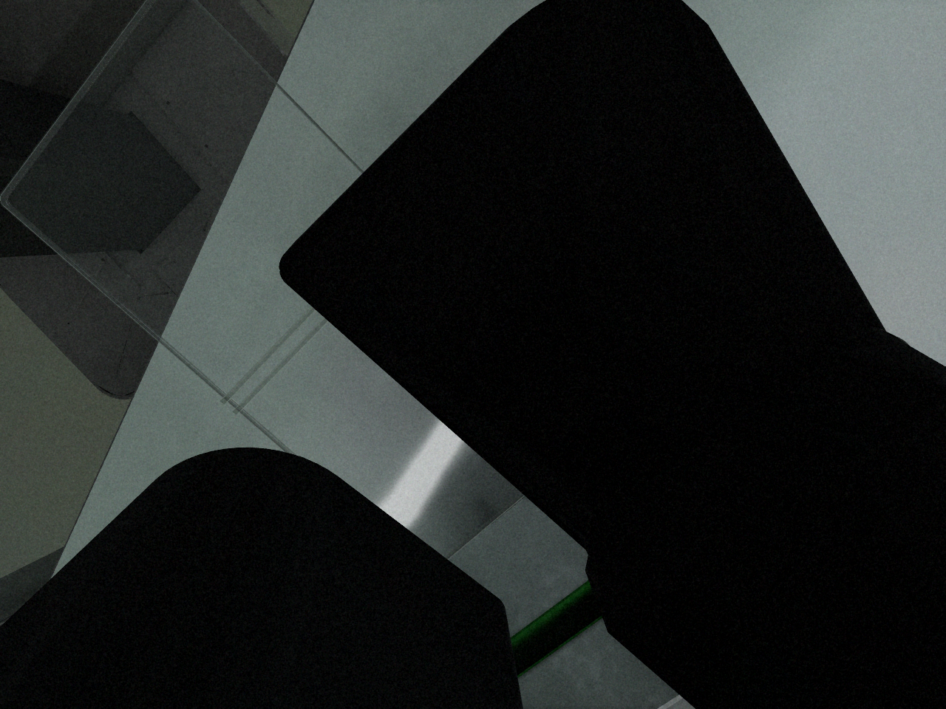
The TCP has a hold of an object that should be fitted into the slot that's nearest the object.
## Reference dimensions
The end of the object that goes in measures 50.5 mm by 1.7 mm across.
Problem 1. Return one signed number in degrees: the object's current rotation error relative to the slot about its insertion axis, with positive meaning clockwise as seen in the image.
-2
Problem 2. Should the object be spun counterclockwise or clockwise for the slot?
Clockwise
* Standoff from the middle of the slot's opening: 22.5 mm
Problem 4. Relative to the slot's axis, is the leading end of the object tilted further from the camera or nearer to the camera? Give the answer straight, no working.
Nearer
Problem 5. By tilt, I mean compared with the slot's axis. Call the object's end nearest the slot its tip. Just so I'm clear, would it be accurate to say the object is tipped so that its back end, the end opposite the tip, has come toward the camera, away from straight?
No
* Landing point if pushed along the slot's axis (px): (578, 547)
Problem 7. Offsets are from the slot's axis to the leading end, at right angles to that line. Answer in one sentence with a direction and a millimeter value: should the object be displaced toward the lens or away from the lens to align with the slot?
It should be displaced 6.8 mm away from the lens.
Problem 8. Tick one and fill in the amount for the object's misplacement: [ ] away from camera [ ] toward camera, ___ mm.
Toward camera, 6.8 mm
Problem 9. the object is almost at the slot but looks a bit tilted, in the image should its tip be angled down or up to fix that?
its tip should be angled up.
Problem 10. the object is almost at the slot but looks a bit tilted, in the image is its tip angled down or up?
its tip is angled down.
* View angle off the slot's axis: 44°
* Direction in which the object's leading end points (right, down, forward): [0.70, 0.69, 0.18]
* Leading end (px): (514, 503)
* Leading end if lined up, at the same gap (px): (424, 634)
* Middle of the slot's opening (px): (499, 668)
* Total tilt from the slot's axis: 19°
